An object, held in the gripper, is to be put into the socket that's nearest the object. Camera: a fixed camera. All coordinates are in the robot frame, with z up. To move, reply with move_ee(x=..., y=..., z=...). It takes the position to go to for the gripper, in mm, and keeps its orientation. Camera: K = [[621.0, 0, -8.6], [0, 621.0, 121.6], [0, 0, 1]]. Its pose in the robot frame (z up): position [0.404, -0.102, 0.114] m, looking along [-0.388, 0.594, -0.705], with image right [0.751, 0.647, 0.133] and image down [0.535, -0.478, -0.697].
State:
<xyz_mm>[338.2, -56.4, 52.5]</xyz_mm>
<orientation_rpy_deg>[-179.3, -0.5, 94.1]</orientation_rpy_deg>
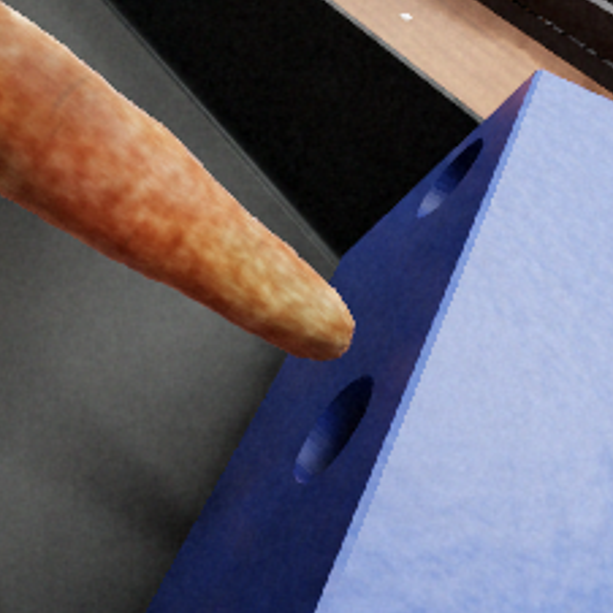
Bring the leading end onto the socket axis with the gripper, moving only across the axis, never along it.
move_ee(x=338.2, y=-61.6, z=46.4)
